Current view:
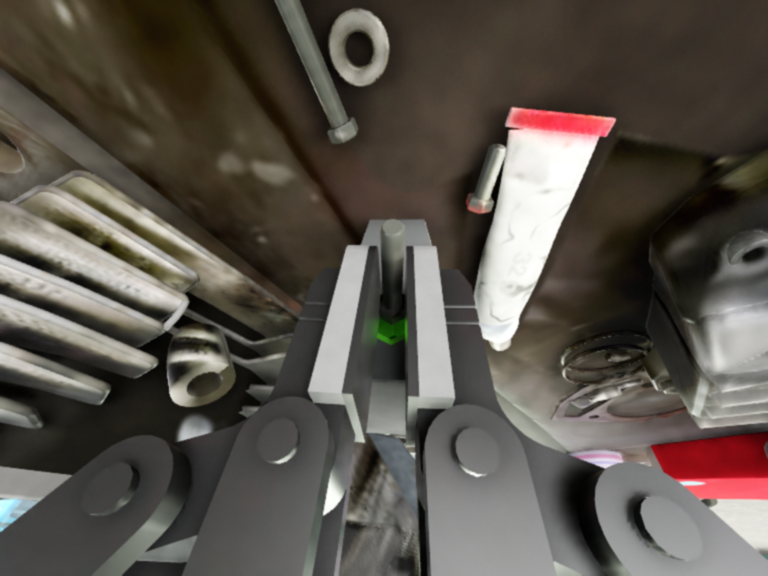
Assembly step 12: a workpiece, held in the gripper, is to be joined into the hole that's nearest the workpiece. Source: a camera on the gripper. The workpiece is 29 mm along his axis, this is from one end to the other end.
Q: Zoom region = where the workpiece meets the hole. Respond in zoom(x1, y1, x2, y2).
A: zoom(290, 220, 460, 390)
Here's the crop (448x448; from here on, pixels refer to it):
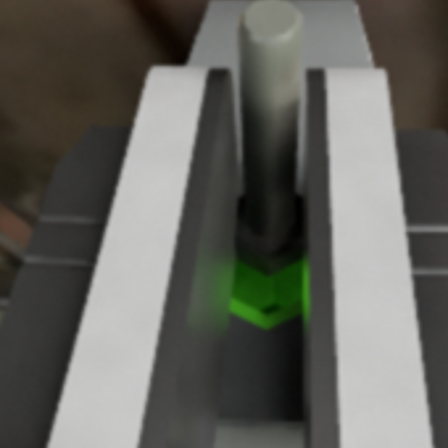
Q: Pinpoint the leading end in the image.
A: (270, 240)
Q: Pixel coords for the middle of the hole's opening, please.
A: (269, 261)
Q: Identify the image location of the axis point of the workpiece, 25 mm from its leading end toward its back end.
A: (265, 68)
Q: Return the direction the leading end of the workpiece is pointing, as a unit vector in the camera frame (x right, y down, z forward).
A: [0.04, 0.61, 0.79]
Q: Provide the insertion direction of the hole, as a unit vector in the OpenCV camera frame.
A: [0.04, 0.68, 0.74]
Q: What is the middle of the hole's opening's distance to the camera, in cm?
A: 8.2 cm
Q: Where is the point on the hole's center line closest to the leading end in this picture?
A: (269, 256)
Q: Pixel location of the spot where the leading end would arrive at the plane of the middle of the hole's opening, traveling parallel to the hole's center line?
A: (270, 246)
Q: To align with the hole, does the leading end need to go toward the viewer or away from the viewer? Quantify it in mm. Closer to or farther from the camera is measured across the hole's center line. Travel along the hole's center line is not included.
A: Toward, 2.0 mm
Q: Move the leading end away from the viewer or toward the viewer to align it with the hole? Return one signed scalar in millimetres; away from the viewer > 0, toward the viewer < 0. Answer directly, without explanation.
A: -2.0
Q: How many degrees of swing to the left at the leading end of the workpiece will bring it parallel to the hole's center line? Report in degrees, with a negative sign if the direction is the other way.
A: 0
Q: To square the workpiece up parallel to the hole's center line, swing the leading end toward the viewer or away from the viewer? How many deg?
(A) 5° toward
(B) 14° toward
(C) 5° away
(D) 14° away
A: A
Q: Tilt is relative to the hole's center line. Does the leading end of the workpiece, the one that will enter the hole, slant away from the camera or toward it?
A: away
